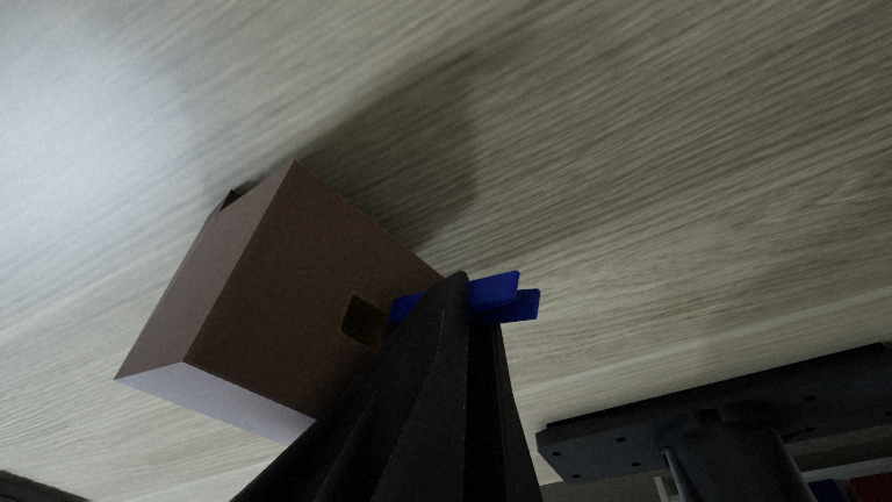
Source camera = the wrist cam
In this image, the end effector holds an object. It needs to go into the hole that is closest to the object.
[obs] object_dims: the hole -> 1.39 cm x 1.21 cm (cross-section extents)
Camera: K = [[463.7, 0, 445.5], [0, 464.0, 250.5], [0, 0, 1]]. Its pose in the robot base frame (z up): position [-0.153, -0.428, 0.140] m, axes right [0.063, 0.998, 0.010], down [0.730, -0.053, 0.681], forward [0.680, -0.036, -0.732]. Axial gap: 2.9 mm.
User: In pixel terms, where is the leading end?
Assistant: (400, 317)

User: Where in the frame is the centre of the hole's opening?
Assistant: (365, 322)

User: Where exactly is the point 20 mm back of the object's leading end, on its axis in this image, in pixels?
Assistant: (450, 308)

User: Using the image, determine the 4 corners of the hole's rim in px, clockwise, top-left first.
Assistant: (353, 292), (388, 315), (376, 352), (339, 330)

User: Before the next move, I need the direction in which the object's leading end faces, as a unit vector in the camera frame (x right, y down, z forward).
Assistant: [-0.73, 0.21, 0.65]

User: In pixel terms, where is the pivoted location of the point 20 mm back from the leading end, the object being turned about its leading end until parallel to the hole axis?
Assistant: (450, 305)

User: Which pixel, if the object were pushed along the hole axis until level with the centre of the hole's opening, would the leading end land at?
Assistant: (394, 318)

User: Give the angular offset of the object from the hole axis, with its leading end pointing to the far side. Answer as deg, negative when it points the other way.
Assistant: 2

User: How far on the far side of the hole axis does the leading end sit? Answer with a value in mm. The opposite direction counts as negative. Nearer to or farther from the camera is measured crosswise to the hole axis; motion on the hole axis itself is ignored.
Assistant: 11

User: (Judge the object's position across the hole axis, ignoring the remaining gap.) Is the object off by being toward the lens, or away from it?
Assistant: Away from the lens, 11 mm.

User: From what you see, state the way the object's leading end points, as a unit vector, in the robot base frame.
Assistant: [0.55, -0.76, -0.34]

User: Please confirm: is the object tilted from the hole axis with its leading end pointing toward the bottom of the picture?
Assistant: No

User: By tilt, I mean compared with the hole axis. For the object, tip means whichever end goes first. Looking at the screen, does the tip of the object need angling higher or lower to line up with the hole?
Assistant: Lower

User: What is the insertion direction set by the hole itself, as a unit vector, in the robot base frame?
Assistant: [0.56, -0.77, -0.29]

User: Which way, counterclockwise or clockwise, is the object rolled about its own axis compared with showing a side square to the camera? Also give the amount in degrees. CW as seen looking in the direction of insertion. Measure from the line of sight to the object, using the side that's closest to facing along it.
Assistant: 35° clockwise

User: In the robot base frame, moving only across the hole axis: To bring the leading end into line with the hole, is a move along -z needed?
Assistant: No
